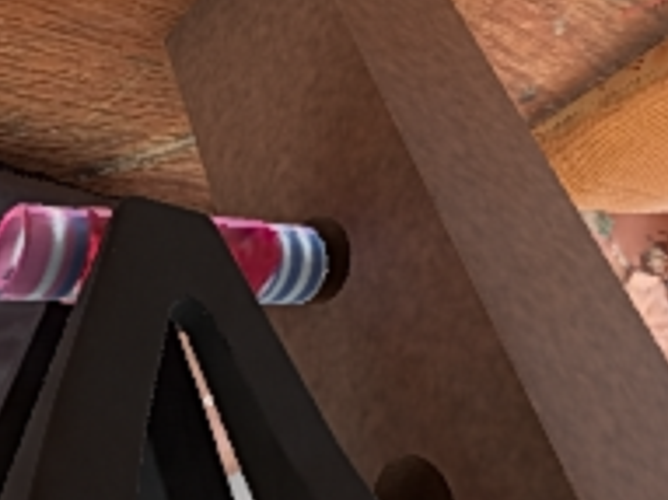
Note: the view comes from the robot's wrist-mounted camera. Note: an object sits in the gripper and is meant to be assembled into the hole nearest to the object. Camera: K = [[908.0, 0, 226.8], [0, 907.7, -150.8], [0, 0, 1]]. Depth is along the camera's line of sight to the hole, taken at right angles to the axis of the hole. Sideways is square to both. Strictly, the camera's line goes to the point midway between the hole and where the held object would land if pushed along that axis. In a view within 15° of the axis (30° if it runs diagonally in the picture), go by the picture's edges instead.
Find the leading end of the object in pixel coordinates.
[301, 264]
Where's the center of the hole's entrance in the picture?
[317, 259]
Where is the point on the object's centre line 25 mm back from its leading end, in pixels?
[168, 258]
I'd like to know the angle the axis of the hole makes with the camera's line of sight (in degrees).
47
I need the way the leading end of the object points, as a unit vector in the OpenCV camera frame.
[0.81, 0.27, 0.52]
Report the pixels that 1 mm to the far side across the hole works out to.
4.3
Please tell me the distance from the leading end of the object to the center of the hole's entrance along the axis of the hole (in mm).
3.3
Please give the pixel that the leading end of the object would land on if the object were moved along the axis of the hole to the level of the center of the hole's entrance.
[317, 263]
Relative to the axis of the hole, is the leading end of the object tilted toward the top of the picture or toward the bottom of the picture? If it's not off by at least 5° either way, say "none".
none
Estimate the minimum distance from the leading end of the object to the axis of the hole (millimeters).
0.7
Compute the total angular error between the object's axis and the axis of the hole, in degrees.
4
